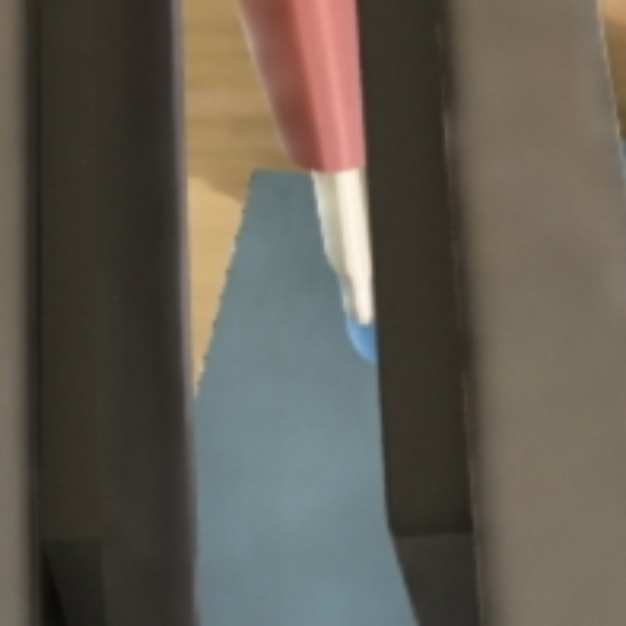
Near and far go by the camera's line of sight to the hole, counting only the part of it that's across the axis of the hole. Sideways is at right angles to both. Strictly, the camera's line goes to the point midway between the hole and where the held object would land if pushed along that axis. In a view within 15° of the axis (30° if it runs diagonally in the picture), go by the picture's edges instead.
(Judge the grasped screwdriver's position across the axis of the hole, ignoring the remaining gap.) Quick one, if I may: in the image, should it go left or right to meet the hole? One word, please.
right
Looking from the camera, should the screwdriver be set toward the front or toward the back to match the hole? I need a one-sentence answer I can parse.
It should be set toward the back.
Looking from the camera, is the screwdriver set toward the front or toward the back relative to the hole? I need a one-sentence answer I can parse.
It is set toward the front.
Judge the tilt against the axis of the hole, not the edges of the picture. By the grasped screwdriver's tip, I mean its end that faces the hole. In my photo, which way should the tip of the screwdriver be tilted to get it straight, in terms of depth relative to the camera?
Away from the camera
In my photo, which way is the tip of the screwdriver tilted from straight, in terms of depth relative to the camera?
Toward the camera
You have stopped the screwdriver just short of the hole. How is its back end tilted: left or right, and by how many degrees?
Right, 9°
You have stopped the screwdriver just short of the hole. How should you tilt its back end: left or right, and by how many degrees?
Left, 9°
